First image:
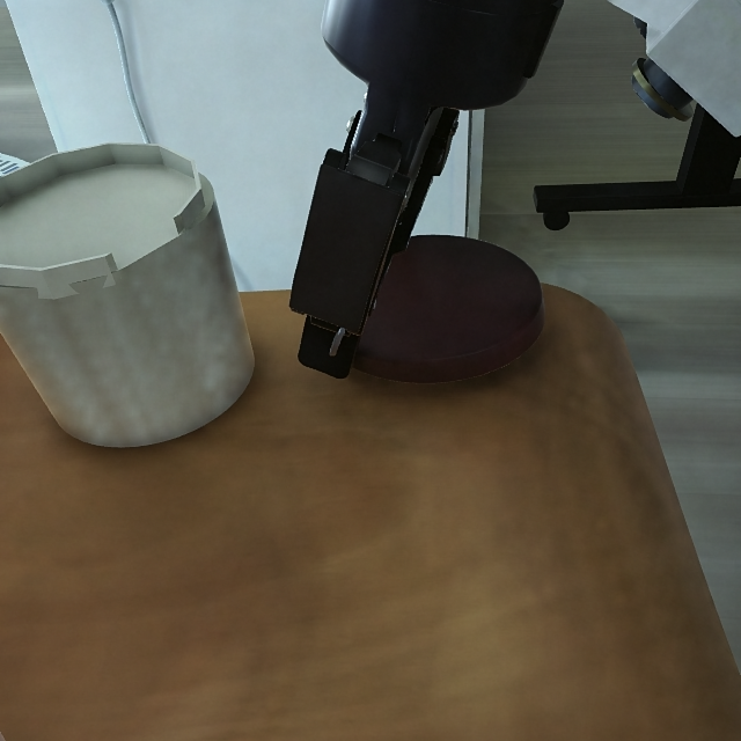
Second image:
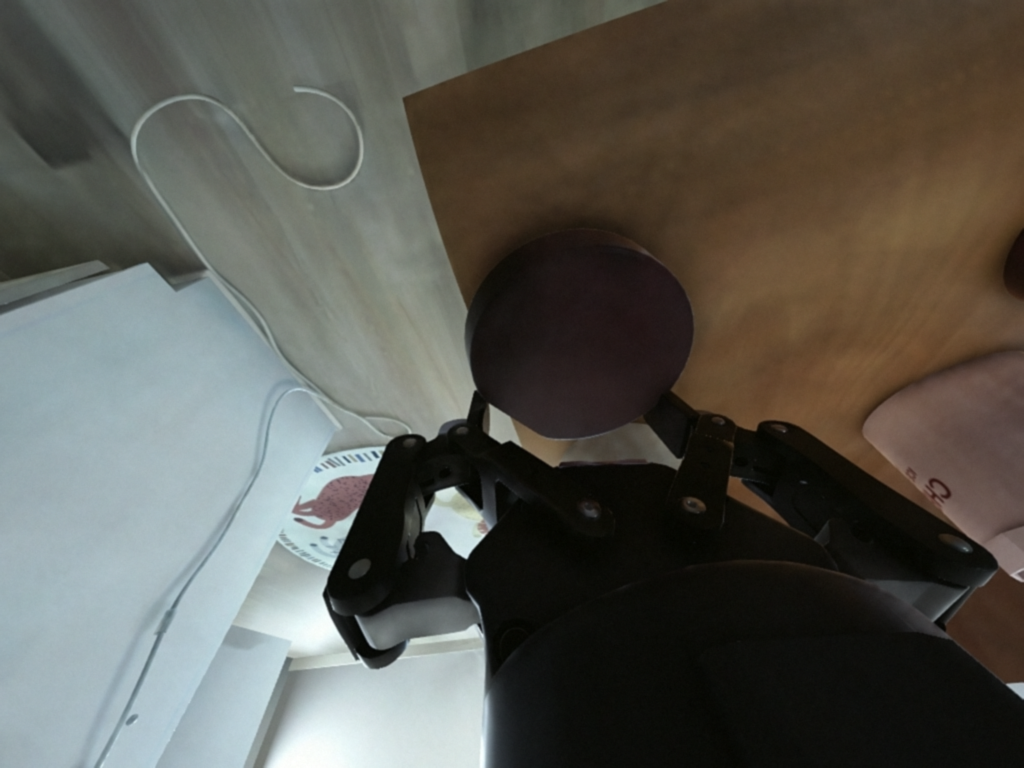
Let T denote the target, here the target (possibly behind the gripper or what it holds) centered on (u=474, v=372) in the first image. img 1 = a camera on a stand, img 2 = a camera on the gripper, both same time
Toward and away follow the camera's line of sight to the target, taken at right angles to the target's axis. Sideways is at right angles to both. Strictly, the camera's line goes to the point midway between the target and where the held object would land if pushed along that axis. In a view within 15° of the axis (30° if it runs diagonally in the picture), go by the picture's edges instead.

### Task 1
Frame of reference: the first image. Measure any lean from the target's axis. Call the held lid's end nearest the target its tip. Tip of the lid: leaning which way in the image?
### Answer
Right
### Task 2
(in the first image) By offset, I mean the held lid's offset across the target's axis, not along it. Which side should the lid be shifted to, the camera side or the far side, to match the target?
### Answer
The camera side, 29.2 mm.
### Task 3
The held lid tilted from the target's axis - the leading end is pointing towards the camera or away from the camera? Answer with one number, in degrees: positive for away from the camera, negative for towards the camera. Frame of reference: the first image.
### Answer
0
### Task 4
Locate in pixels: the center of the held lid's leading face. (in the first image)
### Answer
(430, 315)
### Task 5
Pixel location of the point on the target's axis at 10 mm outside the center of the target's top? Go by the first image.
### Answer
(475, 354)
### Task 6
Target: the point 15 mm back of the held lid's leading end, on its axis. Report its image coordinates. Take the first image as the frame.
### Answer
(428, 287)
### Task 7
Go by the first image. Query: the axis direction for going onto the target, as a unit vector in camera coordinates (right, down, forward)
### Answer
[0.06, 0.75, 0.66]
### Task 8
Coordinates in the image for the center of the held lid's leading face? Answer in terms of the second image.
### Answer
(567, 345)
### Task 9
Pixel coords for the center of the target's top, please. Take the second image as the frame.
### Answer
(626, 285)
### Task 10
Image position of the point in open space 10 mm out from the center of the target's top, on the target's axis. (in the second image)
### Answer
(634, 294)
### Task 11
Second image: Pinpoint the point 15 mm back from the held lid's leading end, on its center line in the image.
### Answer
(573, 365)
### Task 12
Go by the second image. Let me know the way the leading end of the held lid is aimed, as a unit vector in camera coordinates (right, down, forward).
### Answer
[-0.05, -0.67, 0.74]
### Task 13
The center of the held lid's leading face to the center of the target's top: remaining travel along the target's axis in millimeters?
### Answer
8.0 mm
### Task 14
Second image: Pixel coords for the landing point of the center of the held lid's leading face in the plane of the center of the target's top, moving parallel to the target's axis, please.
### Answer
(563, 336)
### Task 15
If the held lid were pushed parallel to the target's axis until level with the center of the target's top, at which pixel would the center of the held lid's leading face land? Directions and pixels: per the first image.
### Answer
(430, 329)
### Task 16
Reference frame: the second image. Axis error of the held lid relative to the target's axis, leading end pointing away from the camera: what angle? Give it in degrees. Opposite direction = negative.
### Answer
-2
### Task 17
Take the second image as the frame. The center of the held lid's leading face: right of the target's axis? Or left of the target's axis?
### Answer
left
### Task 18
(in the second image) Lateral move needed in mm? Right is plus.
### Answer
34.8 mm
